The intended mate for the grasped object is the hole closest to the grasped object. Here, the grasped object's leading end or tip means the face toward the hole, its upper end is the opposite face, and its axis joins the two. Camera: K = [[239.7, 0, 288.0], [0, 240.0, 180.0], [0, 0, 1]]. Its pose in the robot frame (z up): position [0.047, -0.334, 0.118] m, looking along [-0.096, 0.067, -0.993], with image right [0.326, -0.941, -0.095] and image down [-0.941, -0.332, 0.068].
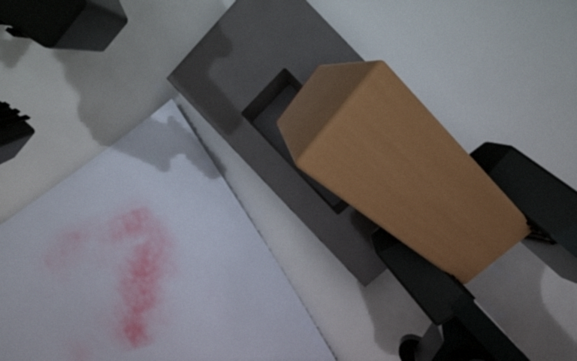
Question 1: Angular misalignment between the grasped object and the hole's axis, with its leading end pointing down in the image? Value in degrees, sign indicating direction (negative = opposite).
-20
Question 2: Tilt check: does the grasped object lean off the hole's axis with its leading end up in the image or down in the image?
Up
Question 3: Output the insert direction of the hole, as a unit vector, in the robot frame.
[0.00, 0.00, -1.00]
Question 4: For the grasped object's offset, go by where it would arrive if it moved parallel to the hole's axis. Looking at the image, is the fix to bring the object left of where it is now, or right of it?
The fix is to bring it left.
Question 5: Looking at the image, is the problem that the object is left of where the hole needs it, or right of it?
It's right of it.
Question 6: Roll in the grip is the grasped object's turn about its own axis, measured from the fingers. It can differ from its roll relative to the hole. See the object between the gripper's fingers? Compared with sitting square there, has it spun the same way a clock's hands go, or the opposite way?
It has spun the opposite way to a clock's hands, by 7°.
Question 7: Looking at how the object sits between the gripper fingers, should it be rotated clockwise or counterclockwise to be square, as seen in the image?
Clockwise
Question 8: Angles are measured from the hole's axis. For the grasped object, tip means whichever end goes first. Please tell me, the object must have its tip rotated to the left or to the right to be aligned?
To the right.
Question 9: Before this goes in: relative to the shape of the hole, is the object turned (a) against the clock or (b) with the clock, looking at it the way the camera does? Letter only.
a
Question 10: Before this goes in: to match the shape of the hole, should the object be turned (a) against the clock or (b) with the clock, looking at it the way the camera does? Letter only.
b
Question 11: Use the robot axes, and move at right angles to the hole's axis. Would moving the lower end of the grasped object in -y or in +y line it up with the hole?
+y
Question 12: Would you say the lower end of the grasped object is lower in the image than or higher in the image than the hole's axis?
Lower
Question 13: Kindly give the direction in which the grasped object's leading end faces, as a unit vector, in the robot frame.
[0.26, 0.32, -0.91]
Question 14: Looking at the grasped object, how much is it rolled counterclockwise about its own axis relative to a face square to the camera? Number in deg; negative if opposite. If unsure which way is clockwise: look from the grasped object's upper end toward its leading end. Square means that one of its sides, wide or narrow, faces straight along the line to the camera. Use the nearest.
-4
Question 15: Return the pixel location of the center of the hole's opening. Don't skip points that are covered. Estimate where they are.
(311, 142)
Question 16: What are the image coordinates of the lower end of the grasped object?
(359, 148)
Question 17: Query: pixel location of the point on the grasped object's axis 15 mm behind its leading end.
(388, 168)
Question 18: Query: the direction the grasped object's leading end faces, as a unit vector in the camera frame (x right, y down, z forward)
[-0.13, -0.41, 0.90]
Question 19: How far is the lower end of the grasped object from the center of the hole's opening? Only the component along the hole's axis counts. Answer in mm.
Can't tell exactly when looking along the axis: roughly 9 to 20 mm. A look from the side would help.
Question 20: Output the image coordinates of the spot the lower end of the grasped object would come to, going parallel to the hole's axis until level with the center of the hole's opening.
(349, 151)
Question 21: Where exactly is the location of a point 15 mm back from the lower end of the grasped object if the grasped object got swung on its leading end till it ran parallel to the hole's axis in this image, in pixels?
(374, 143)
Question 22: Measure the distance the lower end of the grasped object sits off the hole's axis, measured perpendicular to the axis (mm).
13.3 mm
